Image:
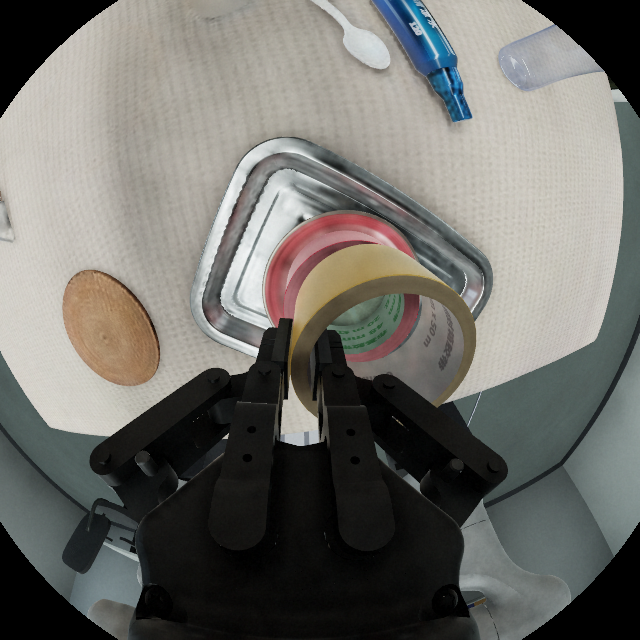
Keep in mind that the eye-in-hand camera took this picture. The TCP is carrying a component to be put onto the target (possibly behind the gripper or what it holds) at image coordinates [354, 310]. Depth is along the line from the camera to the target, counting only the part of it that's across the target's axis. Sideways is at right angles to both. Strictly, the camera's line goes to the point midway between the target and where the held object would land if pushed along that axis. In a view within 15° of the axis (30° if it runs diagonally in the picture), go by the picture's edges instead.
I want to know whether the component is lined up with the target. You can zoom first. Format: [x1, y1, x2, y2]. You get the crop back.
[220, 170, 450, 400]
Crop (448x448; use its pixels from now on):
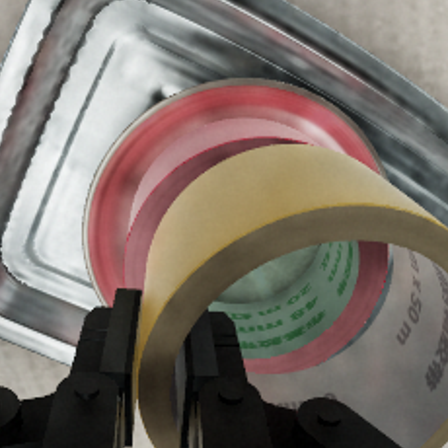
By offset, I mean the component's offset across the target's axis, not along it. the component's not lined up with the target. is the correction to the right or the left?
to the left
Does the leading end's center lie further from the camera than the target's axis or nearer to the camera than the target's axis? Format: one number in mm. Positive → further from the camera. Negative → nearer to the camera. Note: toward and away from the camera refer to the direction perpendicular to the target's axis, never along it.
-4.5
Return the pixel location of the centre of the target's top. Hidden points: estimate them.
(262,274)
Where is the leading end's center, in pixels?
(285,281)
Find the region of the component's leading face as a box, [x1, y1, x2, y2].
[146, 143, 412, 389]
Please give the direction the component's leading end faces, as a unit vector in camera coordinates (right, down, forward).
[-0.04, -0.47, 0.88]
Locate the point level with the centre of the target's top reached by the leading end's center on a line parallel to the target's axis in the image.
(273,256)
